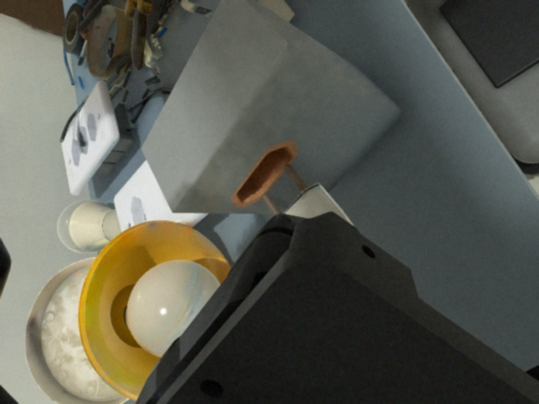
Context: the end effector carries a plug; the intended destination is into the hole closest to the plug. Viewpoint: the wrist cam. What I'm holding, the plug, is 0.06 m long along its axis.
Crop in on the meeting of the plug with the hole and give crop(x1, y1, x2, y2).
crop(210, 100, 340, 230)
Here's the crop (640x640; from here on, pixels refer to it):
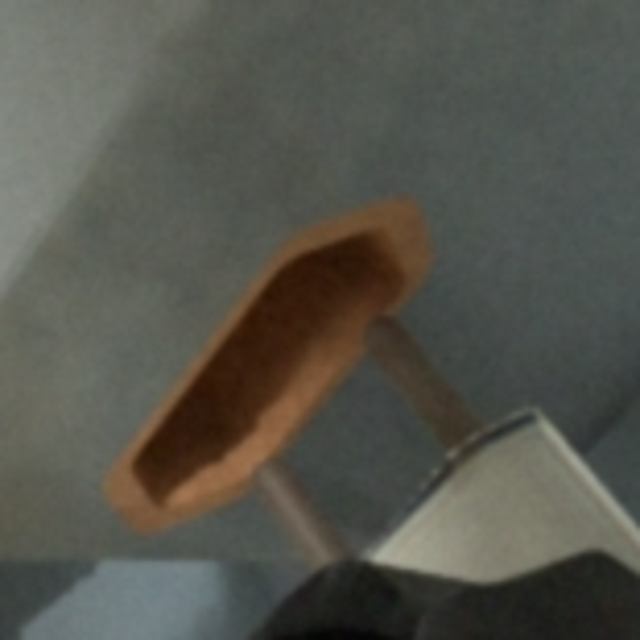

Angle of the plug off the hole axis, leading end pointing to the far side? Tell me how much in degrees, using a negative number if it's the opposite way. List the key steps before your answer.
If it were straight, the plug would be seen about 60° from end-on
It's seen about 62° from end-on
Its back end leans 62 - 60 = 2° to the far side, so its leading end points to the near side
Final answer: -2

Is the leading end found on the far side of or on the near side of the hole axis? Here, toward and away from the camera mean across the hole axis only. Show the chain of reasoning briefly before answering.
Leading end at (315, 396), hole at (267, 376)
Gap along the axis ≈ 2.0 mm
Pushed straight in, it lands at (305, 382)
Its miss has a component of 27.2 px to the far side
Scale that way ≈ 5.15 px/mm
Offset = 27.2 / 5.15 = 5.3 mm
Final answer: far side

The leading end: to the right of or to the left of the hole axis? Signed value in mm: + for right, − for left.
2.8
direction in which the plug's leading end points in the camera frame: [-0.54, -0.72, 0.44]
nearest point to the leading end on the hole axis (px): (277, 390)
